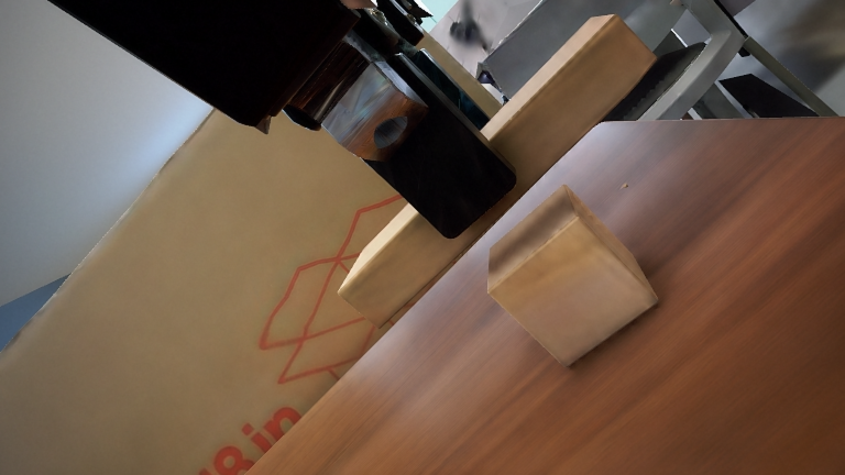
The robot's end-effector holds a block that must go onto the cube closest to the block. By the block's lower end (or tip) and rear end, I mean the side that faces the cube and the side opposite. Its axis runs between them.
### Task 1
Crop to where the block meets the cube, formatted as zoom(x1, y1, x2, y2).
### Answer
zoom(300, 0, 730, 430)
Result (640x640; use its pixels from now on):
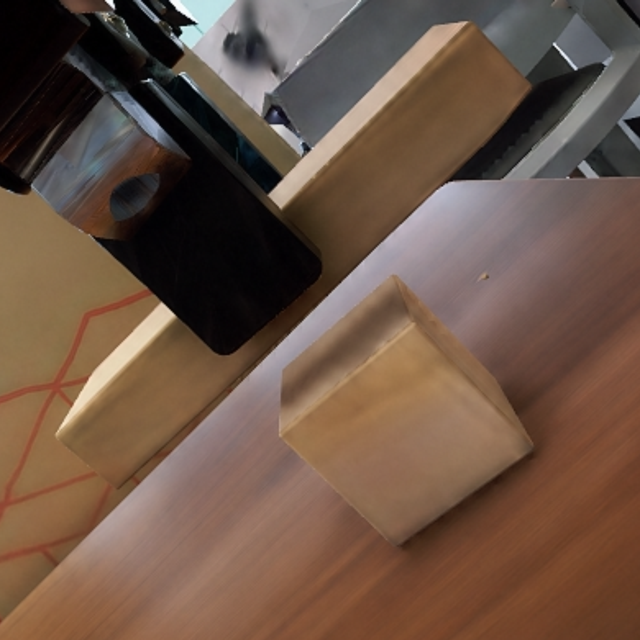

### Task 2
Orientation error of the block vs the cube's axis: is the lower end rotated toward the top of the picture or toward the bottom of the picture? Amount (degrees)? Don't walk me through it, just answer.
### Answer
1.0° up

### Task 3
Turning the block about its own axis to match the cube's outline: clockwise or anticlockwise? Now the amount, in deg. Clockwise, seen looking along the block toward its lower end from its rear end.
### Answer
0.6° clockwise

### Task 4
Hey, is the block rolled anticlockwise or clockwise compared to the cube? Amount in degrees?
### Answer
0.6° anticlockwise

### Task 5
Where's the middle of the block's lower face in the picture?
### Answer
[302, 292]

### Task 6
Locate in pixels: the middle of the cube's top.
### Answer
[338, 348]

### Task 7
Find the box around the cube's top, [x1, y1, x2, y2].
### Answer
[274, 269, 415, 437]

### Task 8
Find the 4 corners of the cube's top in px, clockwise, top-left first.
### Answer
[279, 370], [395, 269], [415, 321], [274, 437]

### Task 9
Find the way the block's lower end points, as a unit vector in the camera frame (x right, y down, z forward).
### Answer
[0.73, 0.67, 0.16]

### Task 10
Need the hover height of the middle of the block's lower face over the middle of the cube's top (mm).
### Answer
11.4

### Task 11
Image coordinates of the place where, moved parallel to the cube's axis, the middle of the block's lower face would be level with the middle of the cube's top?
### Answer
[348, 337]
